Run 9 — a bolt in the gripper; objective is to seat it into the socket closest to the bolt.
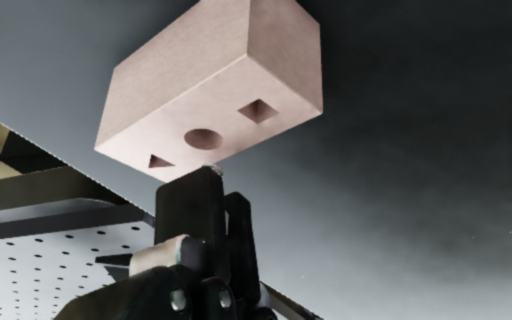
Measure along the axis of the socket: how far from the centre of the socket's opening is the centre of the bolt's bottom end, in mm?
7 mm
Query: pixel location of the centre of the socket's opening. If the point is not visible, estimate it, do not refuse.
(203, 139)
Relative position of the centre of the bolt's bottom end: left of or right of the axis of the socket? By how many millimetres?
4 mm right
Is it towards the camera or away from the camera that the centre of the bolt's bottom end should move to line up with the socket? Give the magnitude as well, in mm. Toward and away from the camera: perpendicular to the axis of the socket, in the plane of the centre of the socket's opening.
6 mm towards
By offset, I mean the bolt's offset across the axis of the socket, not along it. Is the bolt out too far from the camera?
Yes
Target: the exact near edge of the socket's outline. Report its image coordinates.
(204, 128)
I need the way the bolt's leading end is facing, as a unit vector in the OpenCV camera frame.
[0.02, -0.84, 0.55]
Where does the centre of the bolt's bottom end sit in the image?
(212, 168)
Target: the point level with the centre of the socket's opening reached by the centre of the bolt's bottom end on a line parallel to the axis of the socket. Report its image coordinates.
(214, 150)
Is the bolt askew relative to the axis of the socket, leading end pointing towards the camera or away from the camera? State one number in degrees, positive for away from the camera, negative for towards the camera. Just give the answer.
+3.1
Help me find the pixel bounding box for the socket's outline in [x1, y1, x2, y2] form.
[183, 128, 223, 150]
